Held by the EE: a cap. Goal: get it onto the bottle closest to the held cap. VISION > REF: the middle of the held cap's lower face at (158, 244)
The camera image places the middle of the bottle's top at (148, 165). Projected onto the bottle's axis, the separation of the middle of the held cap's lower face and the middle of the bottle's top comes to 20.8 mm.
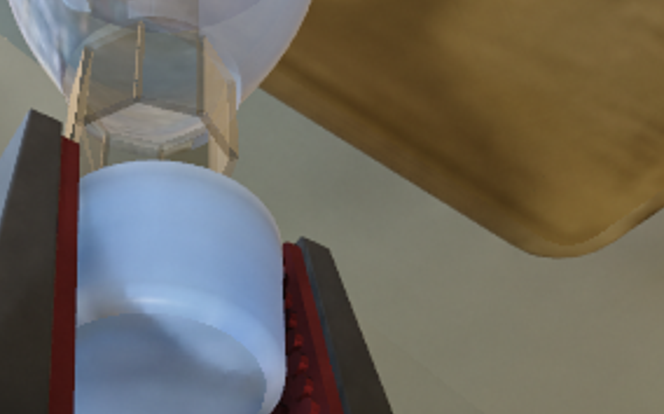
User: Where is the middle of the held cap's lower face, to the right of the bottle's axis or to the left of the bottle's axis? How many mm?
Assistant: Right, 2.1 mm
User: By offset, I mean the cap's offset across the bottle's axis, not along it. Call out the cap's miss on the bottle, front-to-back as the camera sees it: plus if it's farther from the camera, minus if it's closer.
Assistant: -4.8 mm
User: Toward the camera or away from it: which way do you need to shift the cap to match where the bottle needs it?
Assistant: Away
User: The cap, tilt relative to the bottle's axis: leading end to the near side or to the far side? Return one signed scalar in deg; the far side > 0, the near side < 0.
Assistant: -1
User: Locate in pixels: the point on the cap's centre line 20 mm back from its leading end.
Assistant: (152, 369)
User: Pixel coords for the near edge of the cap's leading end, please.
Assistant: (164, 155)
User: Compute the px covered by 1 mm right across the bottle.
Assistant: 6.7
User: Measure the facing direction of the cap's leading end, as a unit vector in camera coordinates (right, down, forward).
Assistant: [0.08, -0.63, 0.77]
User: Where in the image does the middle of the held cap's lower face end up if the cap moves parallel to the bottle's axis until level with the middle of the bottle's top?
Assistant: (163, 142)
